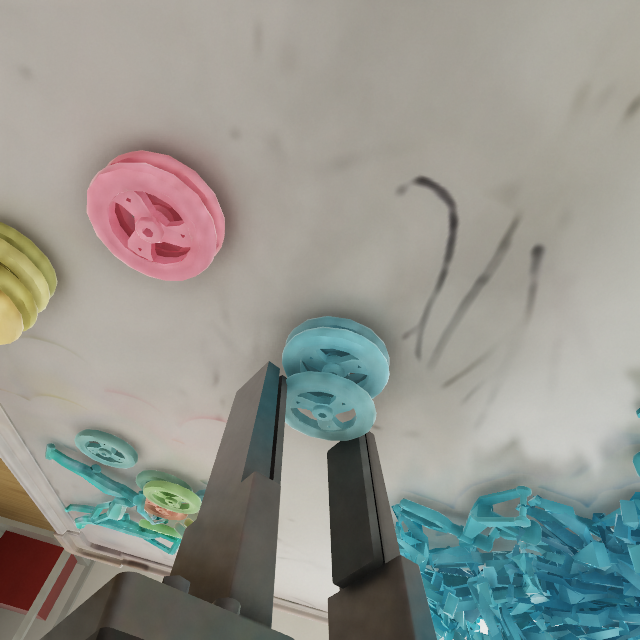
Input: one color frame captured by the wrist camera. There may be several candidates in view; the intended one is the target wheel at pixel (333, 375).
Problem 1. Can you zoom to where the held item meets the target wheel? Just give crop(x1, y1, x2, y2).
crop(250, 290, 440, 480)
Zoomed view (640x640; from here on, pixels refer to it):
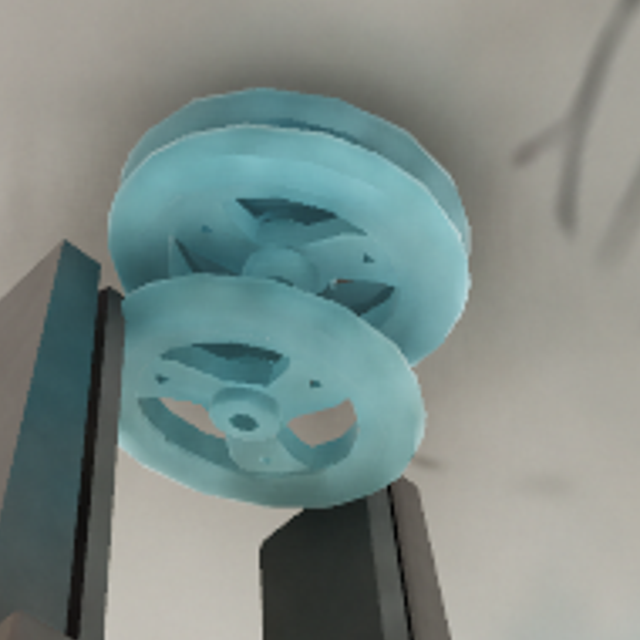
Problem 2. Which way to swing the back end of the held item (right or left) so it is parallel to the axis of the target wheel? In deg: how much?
0°
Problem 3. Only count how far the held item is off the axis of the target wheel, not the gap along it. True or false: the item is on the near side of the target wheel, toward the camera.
False
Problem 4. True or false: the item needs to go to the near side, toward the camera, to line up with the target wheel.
True
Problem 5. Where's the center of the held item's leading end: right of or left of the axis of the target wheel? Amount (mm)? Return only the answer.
left, 0.3 mm
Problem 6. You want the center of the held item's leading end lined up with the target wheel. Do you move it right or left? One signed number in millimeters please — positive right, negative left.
0.3
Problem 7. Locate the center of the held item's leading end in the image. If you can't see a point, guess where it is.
(254, 375)
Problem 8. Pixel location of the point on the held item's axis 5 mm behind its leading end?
(243, 422)
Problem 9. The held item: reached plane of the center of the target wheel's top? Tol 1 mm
yes
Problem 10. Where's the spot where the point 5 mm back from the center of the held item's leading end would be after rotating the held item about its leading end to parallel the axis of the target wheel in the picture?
(243, 422)
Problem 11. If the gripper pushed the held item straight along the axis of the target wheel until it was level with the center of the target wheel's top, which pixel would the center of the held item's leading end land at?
(256, 368)
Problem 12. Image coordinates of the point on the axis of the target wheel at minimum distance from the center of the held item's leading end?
(278, 293)
